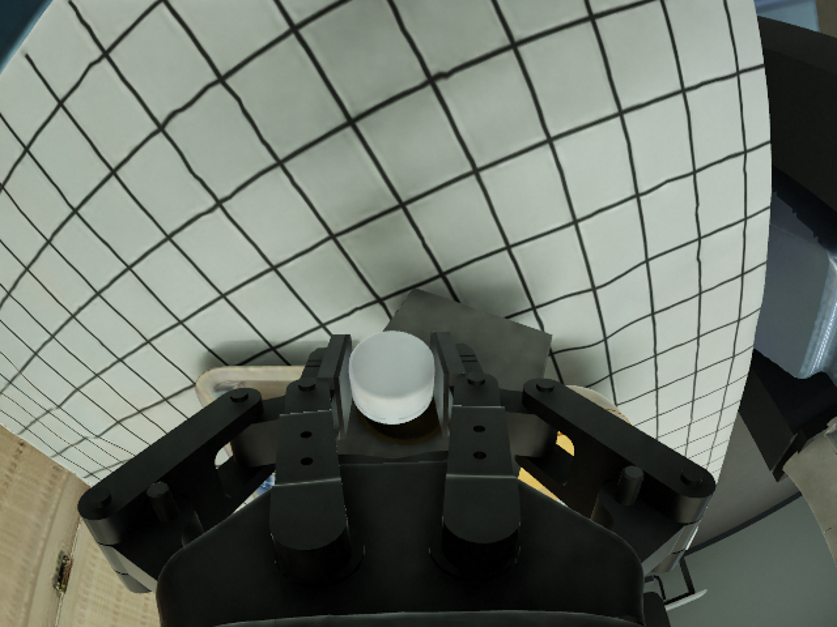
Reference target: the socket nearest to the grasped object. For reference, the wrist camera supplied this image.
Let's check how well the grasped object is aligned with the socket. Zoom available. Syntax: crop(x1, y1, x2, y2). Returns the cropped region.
crop(270, 330, 450, 510)
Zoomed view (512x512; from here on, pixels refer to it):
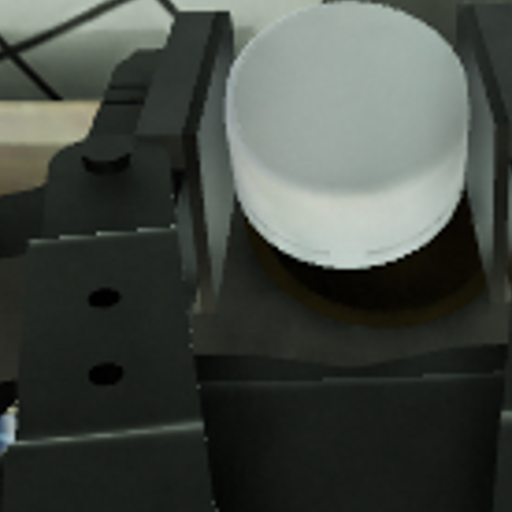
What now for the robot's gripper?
Swing the grasped object's back end 5 degrees right and 7 degrees farther from the camera, pivoting on its leading end. Move the grasped object 4.8 mm right and 2.8 mm farther from the camera. Then slide it straight in.
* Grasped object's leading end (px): x=349, y=166
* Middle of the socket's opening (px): x=378, y=213
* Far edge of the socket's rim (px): x=389, y=127
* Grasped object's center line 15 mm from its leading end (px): x=346, y=99
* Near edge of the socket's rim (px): x=366, y=310
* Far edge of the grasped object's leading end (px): x=361, y=75
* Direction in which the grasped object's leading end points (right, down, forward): [-0.03, 0.69, 0.73]
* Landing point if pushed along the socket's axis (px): x=342, y=225
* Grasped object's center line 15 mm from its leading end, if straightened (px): x=358, y=89
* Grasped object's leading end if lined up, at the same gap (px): x=387, y=155
